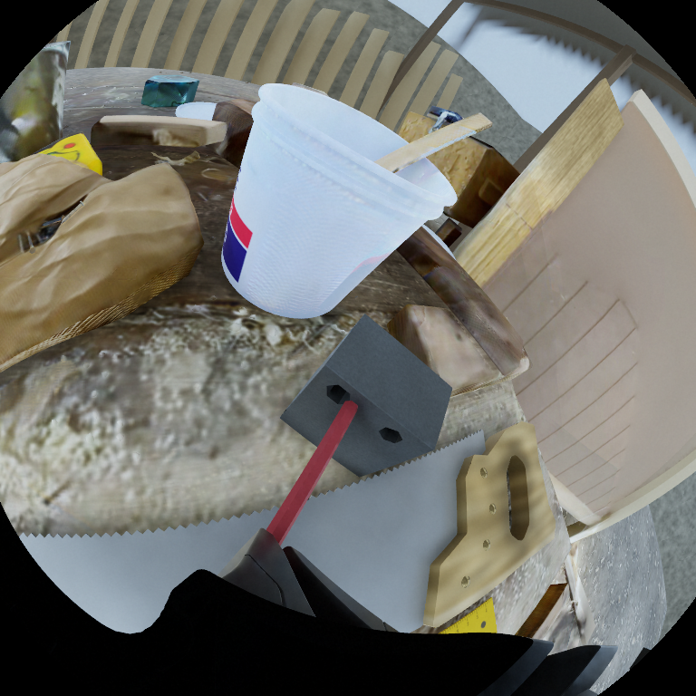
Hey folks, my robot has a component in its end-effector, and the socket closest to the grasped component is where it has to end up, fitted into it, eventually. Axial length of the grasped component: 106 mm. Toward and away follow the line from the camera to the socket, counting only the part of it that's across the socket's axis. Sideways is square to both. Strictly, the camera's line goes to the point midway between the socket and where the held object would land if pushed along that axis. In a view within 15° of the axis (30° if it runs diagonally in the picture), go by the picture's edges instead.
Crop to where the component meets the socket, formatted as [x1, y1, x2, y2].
[280, 380, 380, 480]
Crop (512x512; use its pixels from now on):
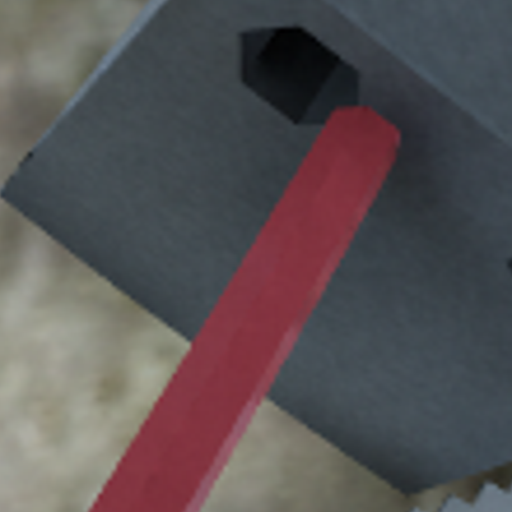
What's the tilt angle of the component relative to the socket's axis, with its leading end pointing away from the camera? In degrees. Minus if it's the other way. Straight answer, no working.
4.6
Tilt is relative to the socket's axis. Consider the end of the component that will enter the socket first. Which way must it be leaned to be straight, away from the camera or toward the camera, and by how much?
Toward the camera, 4.6°
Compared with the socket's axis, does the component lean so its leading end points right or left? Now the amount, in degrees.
left, 1.1°
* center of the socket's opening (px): (298,77)
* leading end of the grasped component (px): (365,133)
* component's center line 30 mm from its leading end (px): (184,445)
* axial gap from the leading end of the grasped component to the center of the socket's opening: 1 mm
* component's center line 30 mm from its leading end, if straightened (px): (167,451)
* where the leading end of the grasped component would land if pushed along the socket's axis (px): (374,119)
